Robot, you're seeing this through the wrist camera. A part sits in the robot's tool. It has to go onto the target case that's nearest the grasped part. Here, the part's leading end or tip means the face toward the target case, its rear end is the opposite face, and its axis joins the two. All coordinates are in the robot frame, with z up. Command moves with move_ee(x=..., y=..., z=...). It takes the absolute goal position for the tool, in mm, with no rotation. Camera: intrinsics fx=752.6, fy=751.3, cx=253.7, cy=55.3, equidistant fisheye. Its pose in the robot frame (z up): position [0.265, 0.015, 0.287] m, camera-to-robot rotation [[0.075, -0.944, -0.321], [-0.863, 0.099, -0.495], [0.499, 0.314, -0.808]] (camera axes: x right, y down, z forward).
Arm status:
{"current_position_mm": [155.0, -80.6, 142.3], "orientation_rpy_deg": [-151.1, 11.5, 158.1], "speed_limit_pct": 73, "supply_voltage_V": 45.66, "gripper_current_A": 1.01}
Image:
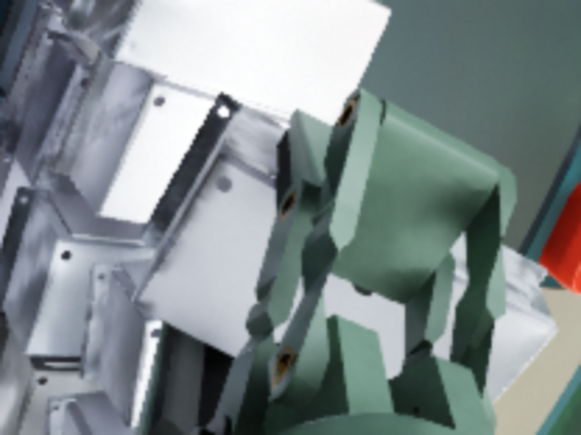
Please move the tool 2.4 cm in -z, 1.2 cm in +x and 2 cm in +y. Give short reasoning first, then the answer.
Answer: Now at [155.0, -80.6, 142.3]
Move by [12.0, 20.0, -24.0]
x: 155.0 + 12.0 = 167.0
y: -80.6 + 20.0 = -60.6
z: 142.3 - 24.0 = 118.3
Answer: move_ee(x=167.0, y=-60.6, z=118.3)
